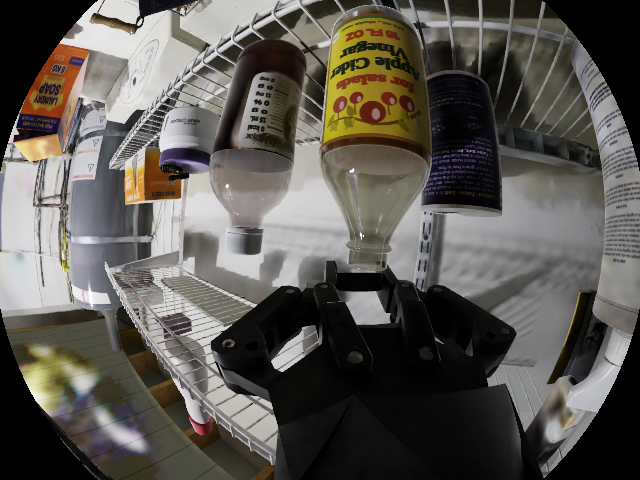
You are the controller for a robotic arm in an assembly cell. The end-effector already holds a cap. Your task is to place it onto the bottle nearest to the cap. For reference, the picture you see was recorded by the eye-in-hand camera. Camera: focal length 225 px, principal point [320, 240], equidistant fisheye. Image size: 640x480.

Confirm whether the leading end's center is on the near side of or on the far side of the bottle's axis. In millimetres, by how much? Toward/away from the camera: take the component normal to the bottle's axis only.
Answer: Hard to tell from this view: probably between 1 mm to the far side and 16 mm to the far side. A closer look or another angle would help.
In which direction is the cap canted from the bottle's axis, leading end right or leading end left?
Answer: Left
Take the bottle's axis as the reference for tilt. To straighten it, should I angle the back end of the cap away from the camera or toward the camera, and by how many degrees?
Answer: Away from the camera, 13 degrees
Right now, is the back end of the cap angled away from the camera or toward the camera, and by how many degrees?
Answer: Toward the camera, 13 degrees
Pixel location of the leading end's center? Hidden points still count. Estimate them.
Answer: [359, 273]
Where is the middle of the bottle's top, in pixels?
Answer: [366, 267]
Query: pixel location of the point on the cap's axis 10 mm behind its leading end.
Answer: [359, 288]
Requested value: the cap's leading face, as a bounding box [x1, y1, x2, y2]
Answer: [337, 272, 382, 273]
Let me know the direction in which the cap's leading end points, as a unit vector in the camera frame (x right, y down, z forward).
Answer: [0.02, -0.99, 0.17]
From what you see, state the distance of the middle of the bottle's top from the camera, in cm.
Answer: 14.0 cm
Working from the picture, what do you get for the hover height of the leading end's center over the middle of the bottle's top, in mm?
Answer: 6 mm
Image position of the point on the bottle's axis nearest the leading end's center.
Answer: [365, 277]
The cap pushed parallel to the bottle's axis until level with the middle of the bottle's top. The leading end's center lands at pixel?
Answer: [360, 263]
